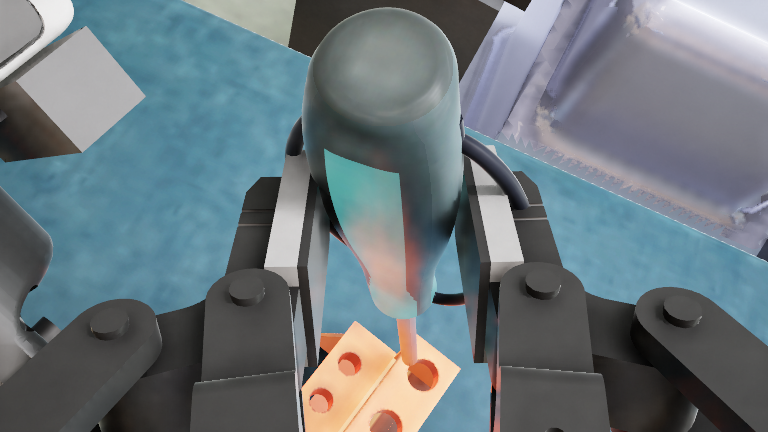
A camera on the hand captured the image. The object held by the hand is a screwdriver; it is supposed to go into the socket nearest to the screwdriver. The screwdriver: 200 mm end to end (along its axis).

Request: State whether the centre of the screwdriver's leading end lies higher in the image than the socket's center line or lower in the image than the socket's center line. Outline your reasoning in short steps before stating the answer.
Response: Leading end at [410, 363], socket at [422, 374]
Gap along the axis ≈ 11.4 mm
Pushed straight in, it lands at [403, 369]
Its miss has a component of 4.8 px toward the top of the picture
Scale that way ≈ 2.55 px/mm
Offset = 4.8 / 2.55 = 1.9 mm
=> higher
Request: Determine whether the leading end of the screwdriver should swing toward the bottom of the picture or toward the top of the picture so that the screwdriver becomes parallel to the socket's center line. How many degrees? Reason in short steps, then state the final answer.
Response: Leading end at [410, 363]
50 mm back along its center line: [407, 329]
If it were straight, that would be at [447, 331]
The difference has a component of 1.6 px toward the top of the picture
At about 3.05 px/mm, that's 1.6 / 3.05 = 0.5 mm
Its rear end leans asin(0.5 / 50) = 1° that way, so its leading end points toward the bottom of the picture
=> 1 degree up
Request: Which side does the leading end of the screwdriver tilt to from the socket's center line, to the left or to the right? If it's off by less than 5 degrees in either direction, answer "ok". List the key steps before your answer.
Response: Leading end at [410, 363]
50 mm back along its center line: [407, 329]
If it were straight, that would be at [447, 331]
The difference has a component of 38.8 px to the left
At about 3.02 px/mm, that's 38.8 / 3.02 = 12.8 mm
Its rear end leans asin(12.8 / 50) = 15° that way, so its leading end points to the right
=> right
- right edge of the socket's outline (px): [438, 375]
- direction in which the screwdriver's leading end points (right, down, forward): [0.05, 0.39, 0.92]
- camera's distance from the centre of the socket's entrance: 31.5 cm
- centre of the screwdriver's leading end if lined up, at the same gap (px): [430, 369]
